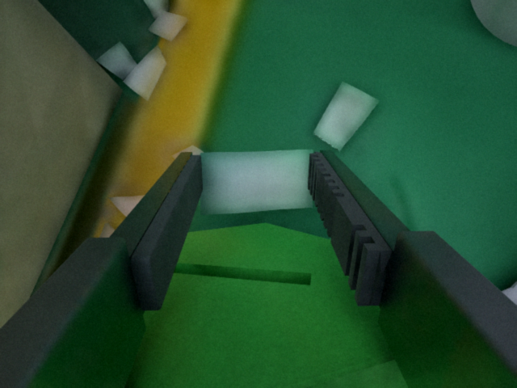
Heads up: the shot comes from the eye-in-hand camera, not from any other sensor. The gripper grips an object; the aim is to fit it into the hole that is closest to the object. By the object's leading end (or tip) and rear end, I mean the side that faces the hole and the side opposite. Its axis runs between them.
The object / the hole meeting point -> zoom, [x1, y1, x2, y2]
[120, 110, 380, 370]
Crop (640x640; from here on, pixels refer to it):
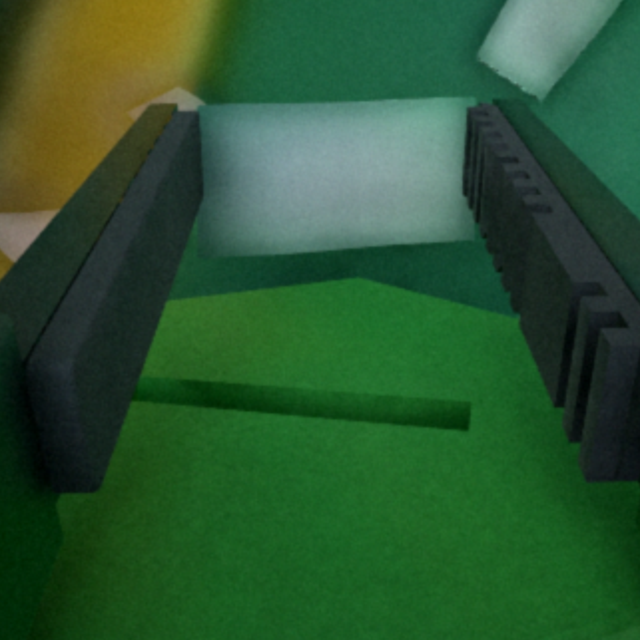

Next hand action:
Roll the object 14° clockwise, as seen from its rear end. Move the object 6.6 mm to the left and 20.3 mm nearer to the camera. Then slide it straight in.

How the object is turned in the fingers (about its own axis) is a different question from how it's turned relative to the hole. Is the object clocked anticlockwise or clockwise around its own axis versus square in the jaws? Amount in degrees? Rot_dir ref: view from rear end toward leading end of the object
2° anticlockwise

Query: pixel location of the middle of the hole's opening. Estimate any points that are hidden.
(288, 400)

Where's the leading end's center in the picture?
(336, 250)

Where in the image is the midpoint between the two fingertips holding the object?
(336, 147)

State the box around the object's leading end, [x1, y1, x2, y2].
[197, 242, 474, 258]

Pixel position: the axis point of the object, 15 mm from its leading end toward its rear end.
(333, 143)

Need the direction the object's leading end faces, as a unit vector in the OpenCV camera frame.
[0.03, 0.98, 0.20]

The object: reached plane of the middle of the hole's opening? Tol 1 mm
No

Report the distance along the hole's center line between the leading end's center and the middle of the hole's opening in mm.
11.9 mm

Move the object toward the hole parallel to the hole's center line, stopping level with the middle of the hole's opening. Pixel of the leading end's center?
(338, 330)
